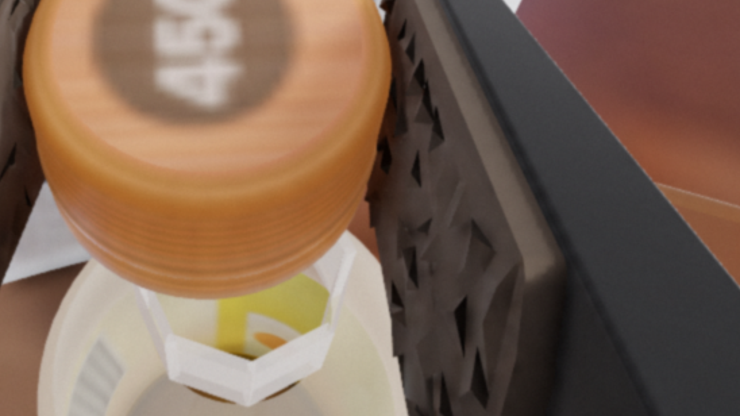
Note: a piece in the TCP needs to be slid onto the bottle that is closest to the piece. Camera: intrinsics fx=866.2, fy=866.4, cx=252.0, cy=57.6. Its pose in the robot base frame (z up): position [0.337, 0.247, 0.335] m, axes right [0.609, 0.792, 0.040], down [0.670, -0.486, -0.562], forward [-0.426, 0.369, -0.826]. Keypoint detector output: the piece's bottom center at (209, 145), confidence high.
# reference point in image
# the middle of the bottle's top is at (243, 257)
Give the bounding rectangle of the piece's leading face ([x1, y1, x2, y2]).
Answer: [49, 19, 367, 301]
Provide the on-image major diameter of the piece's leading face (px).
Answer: 319 px
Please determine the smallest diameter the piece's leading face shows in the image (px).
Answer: 280 px
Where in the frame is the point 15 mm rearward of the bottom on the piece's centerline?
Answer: (208, 60)
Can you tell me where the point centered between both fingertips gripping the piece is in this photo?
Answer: (212, 63)
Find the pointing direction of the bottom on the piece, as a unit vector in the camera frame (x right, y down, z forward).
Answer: [-0.04, 0.57, 0.82]
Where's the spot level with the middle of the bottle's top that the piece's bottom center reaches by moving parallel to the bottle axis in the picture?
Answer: (209, 225)
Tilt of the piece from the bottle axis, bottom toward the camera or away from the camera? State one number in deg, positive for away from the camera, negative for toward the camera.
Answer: -1
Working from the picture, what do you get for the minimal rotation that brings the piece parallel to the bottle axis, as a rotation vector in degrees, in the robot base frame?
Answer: [0, 1, 0]
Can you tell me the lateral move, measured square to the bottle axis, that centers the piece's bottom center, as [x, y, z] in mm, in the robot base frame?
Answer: [5.6, 0.9, 0.0]
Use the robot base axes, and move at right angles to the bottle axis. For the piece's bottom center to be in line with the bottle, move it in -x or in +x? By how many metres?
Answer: +x, 0.0056 m
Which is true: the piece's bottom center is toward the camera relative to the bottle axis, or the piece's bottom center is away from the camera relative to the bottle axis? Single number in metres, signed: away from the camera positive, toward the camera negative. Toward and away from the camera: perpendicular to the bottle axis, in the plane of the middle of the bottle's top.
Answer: 0.0038
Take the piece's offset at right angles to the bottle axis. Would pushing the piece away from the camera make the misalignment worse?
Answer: Yes
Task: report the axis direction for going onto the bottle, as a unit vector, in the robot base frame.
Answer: [0.00, 0.00, -1.00]
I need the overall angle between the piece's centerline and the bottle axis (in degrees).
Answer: 1 degree
